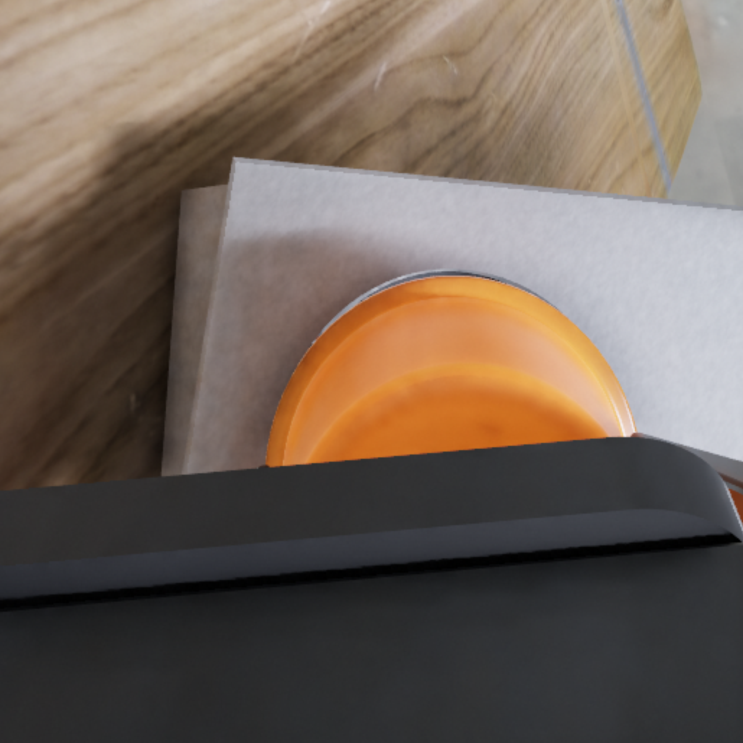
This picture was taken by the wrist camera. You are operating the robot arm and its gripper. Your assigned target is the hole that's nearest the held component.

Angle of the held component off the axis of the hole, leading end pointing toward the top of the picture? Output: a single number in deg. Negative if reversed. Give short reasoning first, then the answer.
Leading end at [453, 470]
10 mm back along its center line: [456, 492]
If it were straight, that would be at [455, 482]
The difference has a component of 10.0 px toward the bottom of the picture
At about 7.25 px/mm, that's 10.0 / 7.25 = 1.4 mm
Its rear end leans asin(1.4 / 10) = 8° that way, so its leading end points toward the top of the picture
Final answer: 8

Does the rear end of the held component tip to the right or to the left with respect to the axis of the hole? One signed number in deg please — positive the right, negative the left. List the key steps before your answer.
Leading end at [453, 470]
10 mm back along its center line: [456, 492]
If it were straight, that would be at [455, 482]
The difference has a component of 1.5 px to the right
At about 6.41 px/mm, that's 1.5 / 6.41 = 0.2 mm
Its rear end leans asin(0.2 / 10) = 1° that way, so its leading end points to the left
Final answer: 1

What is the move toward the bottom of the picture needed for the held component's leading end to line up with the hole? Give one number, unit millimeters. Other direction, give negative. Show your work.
Leading end at [453, 470], hole at [451, 456]
Gap along the axis ≈ 16.4 mm
Pushed straight in, it lands at [451, 454]
Its miss has a component of 2.0 px toward the top of the picture
Scale that way ≈ 6.13 px/mm
Offset = 2.0 / 6.13 = 0.3 mm
Final answer: 0.3
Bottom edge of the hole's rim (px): [454, 670]
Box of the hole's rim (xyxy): [274, 269, 631, 669]
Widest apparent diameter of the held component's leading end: 408 px
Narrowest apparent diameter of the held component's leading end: 373 px
